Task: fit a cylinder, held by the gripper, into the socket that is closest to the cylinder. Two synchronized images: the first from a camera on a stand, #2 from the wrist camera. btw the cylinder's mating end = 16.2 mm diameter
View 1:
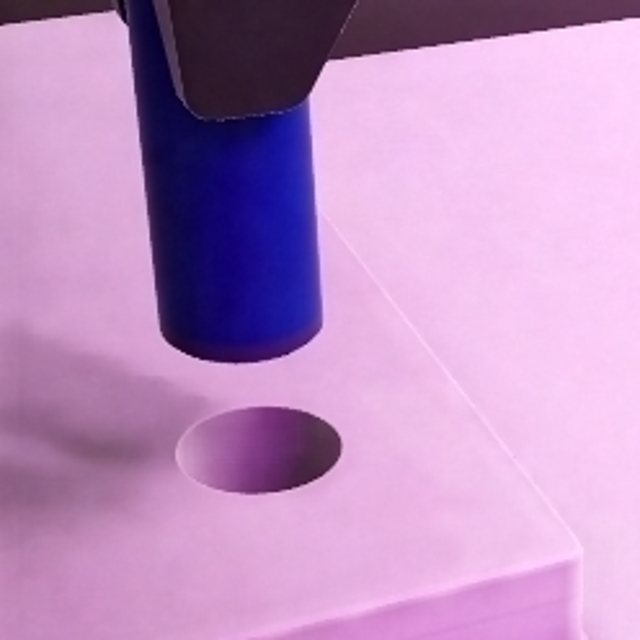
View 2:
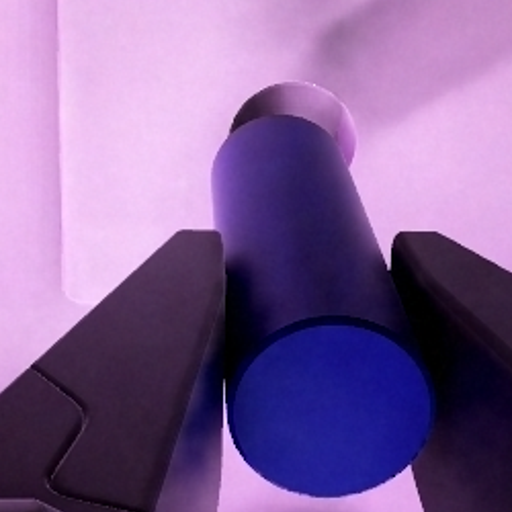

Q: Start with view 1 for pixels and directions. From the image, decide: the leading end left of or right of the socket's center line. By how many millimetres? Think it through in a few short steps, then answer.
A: Leading end at [242, 325], socket at [259, 447]
Gap along the axis ≈ 16.9 mm
Pushed straight in, it lands at [251, 466]
Its miss has a component of 9.1 px left
Scale that way ≈ 9.8 px/mm
Offset = 9.1 / 9.8 = 0.9 mm
So: Left, 0.9 mm
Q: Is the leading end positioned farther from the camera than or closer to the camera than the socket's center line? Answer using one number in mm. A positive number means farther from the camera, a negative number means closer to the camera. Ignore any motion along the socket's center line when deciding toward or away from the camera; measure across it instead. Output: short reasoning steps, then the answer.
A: View 1: leading end at [242, 325], socket at [259, 447]
View 2: leading end at [278, 177], socket at [292, 143]
Let g be the gap along the axis, d the offset away from view 1's camera, and s the offset to the right in view 1
s ≈ -0.9 mm
In view 1 it looks 12.3 mm out along the axis: 0.84 g + 0.54 d = 12.3
In view 2 it looks -2.5 mm across the axis (right is positive): 0.86 d - 0.51 s = -2.5
Solving: g = 16.9 mm, d = -3.4 mm
So: -3.4
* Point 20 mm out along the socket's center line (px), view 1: [248, 280]
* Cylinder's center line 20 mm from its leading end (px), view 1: [228, 143]
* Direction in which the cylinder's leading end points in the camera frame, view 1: [-0.07, 0.83, 0.55]
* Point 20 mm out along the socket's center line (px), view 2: [306, 203]
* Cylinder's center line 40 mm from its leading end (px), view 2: [313, 354]
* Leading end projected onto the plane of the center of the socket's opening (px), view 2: [269, 129]
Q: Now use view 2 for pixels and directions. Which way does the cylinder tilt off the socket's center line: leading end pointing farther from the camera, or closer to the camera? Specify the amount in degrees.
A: 0°
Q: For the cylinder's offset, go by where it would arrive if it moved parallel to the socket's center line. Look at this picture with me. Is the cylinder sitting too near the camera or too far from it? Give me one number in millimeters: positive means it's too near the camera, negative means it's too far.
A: +2.5 mm
